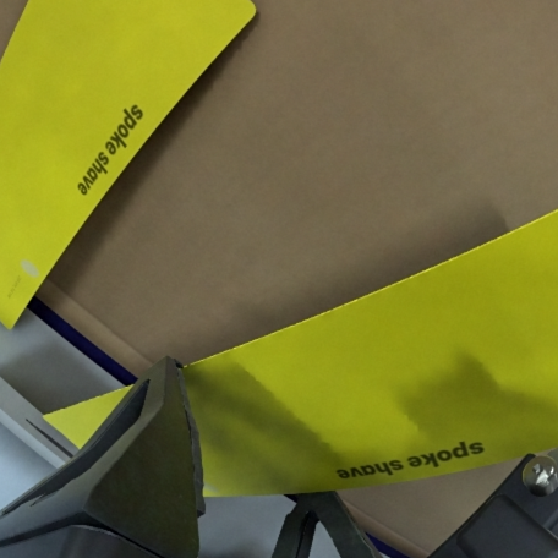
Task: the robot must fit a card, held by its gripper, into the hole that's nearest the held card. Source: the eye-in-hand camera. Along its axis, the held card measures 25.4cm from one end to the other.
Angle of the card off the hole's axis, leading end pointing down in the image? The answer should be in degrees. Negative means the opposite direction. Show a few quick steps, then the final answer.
Leading end at (91, 459)
50 mm back along its center line: (136, 454)
If it were straight, that would be at (125, 456)
The difference has a component of 0.7 px up in the image
At about 2.1 px/mm, that's 0.7 / 2.1 = 0.3 mm
Its rear end leans asin(0.3 / 50) = 0° that way
Answer: 0

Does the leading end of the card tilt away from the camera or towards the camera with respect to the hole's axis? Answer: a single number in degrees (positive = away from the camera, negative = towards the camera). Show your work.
Leading end at (91, 459)
50 mm back along its center line: (136, 454)
If it were straight, that would be at (125, 456)
The difference has a component of 10.7 px away from the camera
At about 1.95 px/mm, that's 10.7 / 1.95 = 5.5 mm
Its rear end leans asin(5.5 / 50) = 6° that way, so its leading end points towards the camera
Answer: -6

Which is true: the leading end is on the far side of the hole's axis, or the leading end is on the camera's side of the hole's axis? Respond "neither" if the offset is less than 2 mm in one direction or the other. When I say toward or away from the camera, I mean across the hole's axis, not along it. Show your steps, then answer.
Leading end at (91, 459), hole at (75, 459)
Gap along the axis ≈ 17.8 mm
Pushed straight in, it lands at (82, 459)
Its miss has a component of 6.6 px away from the camera
Scale that way ≈ 1.58 px/mm
Offset = 6.6 / 1.58 = 4.2 mm
Answer: far side
